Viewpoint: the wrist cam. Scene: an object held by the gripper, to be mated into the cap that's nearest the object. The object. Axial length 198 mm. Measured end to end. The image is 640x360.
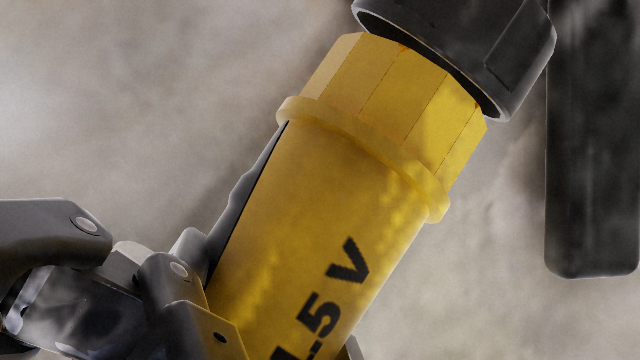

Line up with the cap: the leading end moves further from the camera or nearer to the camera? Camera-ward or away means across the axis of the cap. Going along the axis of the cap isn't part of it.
further
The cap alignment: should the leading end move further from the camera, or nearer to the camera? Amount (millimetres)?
4 mm further
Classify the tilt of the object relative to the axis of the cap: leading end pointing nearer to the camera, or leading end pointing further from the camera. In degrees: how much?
15° further
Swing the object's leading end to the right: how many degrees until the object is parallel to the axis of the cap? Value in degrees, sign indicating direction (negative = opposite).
3
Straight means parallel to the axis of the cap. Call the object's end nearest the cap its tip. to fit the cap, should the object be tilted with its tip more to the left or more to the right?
right
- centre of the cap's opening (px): [427, 65]
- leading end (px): [409, 88]
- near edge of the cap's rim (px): [436, 53]
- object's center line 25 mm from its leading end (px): [358, 166]
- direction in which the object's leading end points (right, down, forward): [0.55, -0.82, 0.19]
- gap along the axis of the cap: 8 mm
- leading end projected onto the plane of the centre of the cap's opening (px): [428, 63]
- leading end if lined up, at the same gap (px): [409, 90]
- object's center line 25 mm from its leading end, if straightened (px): [352, 165]
